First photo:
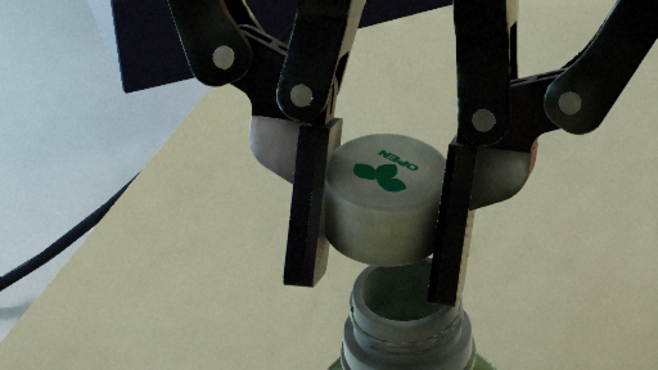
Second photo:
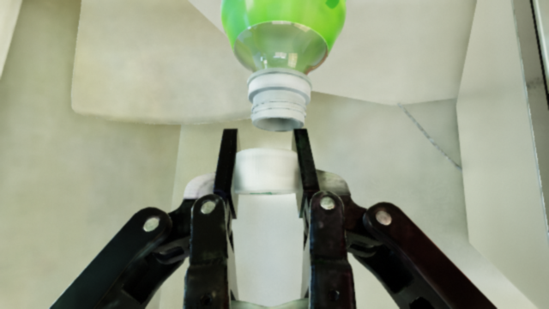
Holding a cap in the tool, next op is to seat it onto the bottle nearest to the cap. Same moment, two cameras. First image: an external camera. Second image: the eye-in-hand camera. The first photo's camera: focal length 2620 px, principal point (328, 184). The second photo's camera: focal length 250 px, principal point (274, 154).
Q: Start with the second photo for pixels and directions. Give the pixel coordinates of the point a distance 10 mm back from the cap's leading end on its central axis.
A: (266, 176)

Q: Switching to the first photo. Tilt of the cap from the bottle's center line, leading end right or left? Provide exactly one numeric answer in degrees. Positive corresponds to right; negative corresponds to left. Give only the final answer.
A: -4

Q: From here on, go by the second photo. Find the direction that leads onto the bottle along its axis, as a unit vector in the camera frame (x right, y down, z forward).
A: [0.05, -0.98, 0.19]

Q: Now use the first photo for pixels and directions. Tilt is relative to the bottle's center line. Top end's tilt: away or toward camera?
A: away

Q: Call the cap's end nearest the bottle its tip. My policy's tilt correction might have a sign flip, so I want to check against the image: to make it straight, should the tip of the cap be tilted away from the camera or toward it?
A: The tip should be tilted away from the camera.

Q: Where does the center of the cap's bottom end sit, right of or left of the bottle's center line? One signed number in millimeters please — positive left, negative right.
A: 4.0

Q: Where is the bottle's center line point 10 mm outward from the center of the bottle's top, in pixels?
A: (404, 258)

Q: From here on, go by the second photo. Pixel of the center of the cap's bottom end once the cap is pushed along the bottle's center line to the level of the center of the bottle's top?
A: (268, 122)

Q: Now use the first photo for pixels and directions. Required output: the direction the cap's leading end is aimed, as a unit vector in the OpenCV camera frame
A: [-0.02, 0.78, 0.63]

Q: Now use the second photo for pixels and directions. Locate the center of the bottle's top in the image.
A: (278, 124)

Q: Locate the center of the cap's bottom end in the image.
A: (266, 155)

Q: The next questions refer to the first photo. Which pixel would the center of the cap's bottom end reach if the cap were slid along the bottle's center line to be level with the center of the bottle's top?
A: (388, 277)

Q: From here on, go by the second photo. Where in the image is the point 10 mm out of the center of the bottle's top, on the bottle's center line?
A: (277, 145)

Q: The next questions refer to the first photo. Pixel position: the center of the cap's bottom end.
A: (385, 227)

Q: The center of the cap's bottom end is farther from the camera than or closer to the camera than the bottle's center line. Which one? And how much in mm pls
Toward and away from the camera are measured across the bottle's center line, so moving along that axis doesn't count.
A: 4.7 mm farther

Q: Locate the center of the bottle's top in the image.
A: (405, 289)
